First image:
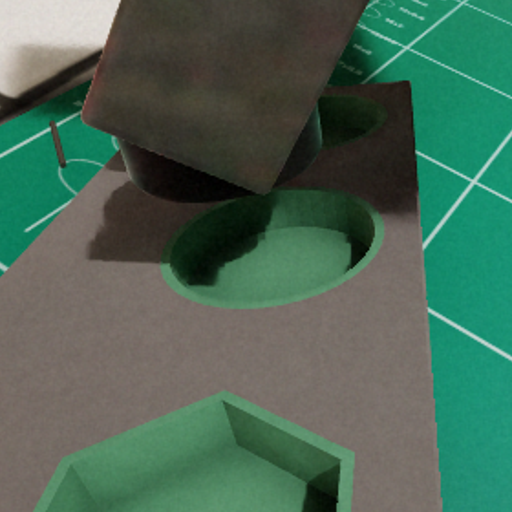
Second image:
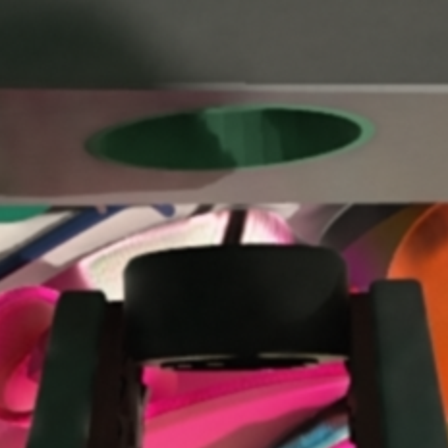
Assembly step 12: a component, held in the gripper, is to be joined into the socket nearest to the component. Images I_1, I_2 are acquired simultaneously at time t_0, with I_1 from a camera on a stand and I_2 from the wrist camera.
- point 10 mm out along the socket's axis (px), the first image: [258, 173]

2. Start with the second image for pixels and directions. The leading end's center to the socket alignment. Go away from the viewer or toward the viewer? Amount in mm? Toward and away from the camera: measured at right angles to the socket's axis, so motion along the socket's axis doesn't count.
toward, 3 mm

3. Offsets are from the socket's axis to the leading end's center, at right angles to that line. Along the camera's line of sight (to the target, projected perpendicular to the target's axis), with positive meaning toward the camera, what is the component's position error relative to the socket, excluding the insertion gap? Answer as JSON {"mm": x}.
{"mm": -3}
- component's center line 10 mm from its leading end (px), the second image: [238, 352]
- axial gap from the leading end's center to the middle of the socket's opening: 12 mm
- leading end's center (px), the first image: [229, 160]

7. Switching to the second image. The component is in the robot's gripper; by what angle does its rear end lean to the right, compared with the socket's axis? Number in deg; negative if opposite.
-0.9
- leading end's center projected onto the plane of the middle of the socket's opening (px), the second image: [227, 148]
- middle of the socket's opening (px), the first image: [272, 237]
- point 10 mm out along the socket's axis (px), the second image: [234, 232]
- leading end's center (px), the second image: [234, 258]
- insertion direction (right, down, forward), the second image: [-0.04, -0.96, 0.27]
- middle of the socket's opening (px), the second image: [228, 141]
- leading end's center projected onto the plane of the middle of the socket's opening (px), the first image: [249, 241]
